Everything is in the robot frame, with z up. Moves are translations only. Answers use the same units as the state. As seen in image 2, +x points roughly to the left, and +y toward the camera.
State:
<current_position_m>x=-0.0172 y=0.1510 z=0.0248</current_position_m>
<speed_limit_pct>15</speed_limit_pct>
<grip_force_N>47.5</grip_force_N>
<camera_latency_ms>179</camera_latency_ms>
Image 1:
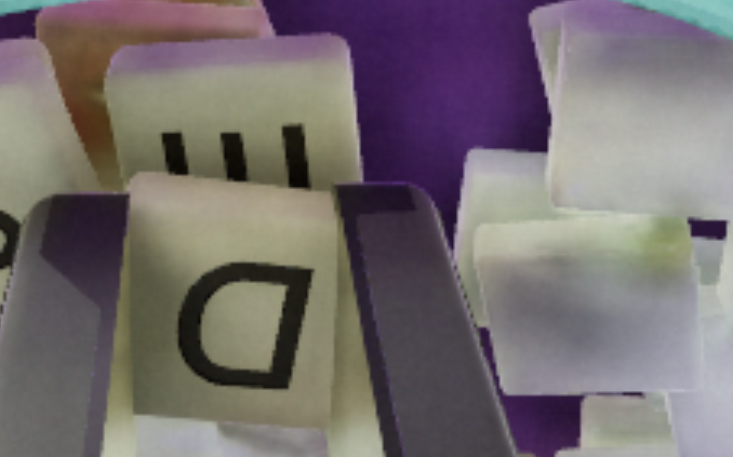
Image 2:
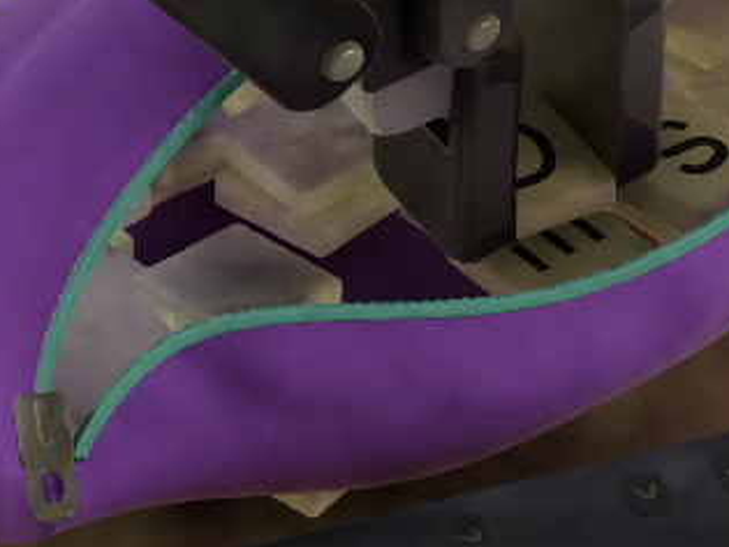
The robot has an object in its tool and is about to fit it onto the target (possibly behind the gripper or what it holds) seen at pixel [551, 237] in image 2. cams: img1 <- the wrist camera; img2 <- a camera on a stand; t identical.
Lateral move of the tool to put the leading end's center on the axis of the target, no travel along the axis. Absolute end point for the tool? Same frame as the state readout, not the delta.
x=-0.0214 y=0.1572 z=0.0248
